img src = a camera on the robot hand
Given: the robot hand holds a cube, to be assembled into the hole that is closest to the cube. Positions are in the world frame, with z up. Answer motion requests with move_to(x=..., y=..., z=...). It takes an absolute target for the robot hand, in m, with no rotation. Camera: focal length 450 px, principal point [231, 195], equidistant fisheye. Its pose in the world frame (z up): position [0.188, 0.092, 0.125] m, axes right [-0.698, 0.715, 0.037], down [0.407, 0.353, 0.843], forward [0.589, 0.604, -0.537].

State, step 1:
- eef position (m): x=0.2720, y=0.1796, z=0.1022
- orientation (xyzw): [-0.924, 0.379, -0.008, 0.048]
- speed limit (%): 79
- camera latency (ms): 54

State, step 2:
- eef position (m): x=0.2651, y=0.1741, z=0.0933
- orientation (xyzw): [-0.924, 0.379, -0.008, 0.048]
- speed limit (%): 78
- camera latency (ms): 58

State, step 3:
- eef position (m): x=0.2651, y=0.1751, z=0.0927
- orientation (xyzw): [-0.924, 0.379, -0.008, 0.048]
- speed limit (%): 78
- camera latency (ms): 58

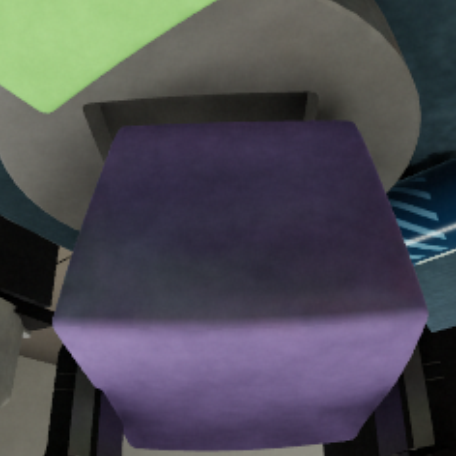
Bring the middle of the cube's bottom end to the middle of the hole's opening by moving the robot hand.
move_to(x=0.2726, y=0.1675, z=0.0749)
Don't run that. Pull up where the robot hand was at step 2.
x=0.2651, y=0.1741, z=0.0933
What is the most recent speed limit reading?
78%
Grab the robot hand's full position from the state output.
x=0.2651, y=0.1751, z=0.0927
